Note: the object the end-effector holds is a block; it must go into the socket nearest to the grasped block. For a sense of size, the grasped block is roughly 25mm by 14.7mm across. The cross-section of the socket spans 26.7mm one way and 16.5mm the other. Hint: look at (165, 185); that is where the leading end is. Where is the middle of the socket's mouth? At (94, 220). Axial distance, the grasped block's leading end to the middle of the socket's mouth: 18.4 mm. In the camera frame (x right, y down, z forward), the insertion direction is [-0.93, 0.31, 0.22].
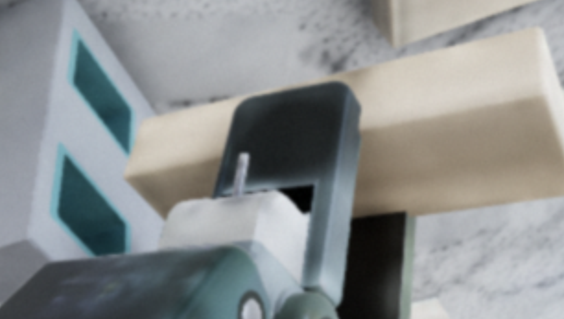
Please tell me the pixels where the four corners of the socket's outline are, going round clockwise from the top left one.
(64, 152), (126, 224), (123, 285), (56, 215)
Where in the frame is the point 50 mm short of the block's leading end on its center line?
(405, 141)
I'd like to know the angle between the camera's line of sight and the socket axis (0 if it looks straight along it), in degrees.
65°
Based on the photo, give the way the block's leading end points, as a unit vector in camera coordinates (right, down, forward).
[-0.87, 0.18, 0.47]
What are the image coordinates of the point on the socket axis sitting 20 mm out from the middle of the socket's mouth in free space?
(181, 192)
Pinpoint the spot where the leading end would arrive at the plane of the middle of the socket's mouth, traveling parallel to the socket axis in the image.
(84, 211)
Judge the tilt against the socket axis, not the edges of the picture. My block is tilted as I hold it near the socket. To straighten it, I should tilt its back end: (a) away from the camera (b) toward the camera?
a
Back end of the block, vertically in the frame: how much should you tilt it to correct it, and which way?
6°, up
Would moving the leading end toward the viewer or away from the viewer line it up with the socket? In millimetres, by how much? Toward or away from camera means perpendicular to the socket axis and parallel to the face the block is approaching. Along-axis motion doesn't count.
away, 3.2 mm
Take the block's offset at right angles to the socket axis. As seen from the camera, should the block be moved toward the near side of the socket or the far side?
far
